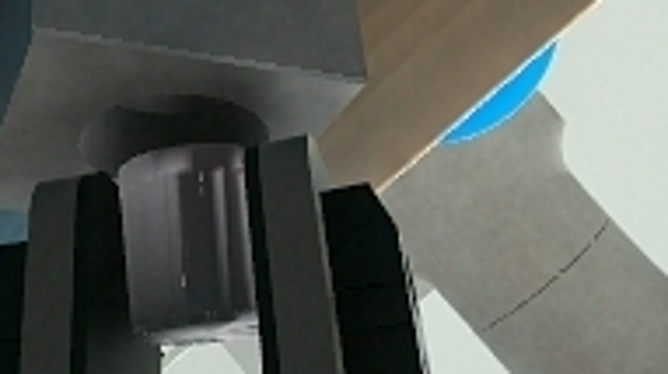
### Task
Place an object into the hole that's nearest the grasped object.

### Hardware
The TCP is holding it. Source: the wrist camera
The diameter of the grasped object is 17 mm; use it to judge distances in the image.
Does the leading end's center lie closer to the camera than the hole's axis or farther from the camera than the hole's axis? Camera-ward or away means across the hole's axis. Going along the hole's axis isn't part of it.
closer
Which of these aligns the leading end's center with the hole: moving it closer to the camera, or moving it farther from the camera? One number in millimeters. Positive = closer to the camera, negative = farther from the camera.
-3.3
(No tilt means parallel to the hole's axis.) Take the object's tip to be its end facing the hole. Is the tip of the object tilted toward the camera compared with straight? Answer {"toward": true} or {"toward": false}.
{"toward": true}
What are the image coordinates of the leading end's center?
[194, 169]
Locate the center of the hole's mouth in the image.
[174, 144]
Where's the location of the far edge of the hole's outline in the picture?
[177, 187]
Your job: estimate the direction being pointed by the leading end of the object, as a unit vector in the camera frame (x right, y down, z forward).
[-0.10, -0.91, 0.40]
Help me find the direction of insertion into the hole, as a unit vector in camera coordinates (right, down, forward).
[-0.07, -0.83, 0.55]
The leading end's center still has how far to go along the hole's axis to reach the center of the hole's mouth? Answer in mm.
5.2 mm
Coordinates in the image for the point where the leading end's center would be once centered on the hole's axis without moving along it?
[176, 184]
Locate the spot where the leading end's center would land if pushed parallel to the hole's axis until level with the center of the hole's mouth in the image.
[193, 129]
